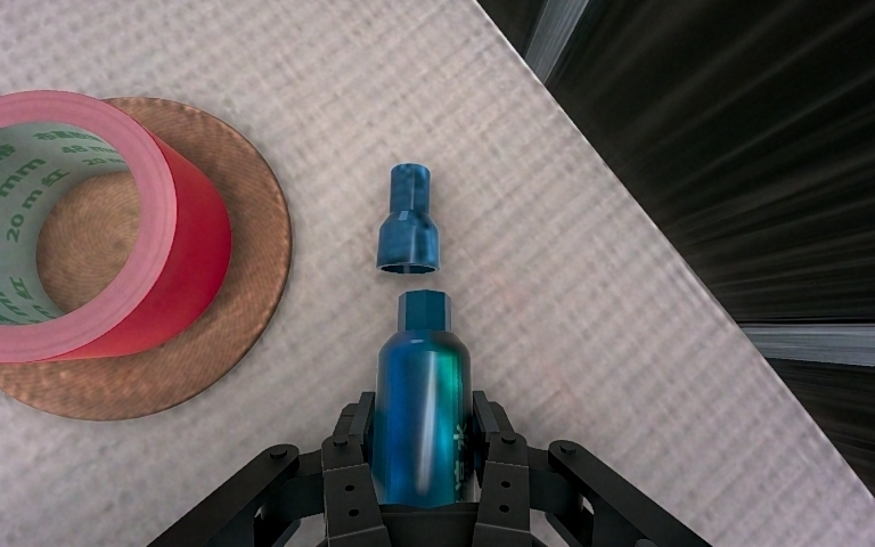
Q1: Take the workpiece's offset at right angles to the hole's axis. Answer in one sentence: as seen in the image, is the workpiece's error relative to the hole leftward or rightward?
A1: Its error is rightward.
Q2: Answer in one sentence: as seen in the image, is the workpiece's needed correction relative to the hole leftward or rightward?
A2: Its needed correction is leftward.
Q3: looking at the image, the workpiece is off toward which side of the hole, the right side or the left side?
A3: the right side
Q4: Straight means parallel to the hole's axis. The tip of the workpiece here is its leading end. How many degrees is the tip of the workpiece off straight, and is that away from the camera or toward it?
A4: 12°, away from the camera
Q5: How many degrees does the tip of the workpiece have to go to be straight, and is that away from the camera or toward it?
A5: 12°, toward the camera
